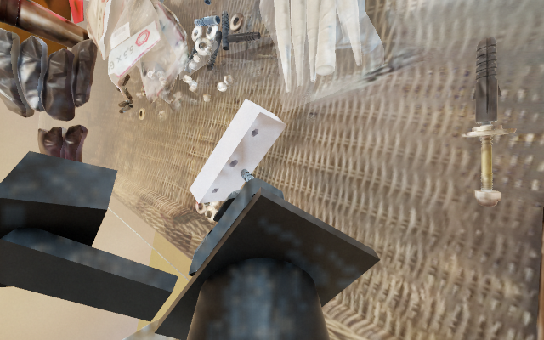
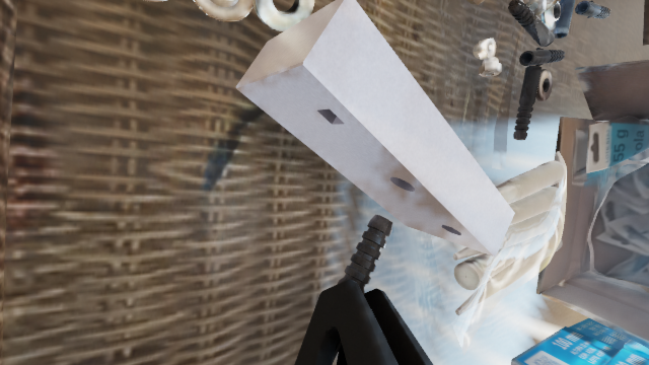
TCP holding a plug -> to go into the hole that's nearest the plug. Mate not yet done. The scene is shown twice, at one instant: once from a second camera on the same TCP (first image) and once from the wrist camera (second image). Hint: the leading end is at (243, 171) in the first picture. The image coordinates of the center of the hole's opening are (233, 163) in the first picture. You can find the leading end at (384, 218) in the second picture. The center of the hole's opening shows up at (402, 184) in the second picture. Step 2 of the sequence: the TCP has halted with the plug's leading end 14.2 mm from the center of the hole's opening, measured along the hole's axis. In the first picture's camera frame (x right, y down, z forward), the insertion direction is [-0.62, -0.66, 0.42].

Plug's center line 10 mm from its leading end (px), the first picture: (248, 177)
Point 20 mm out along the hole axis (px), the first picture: (244, 176)
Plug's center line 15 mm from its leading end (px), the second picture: (366, 255)
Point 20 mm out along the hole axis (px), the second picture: (377, 231)
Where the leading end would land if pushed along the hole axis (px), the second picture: (401, 185)
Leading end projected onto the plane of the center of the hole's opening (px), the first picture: (235, 162)
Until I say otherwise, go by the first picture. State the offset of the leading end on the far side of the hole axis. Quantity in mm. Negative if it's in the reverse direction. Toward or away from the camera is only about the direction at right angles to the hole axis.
1
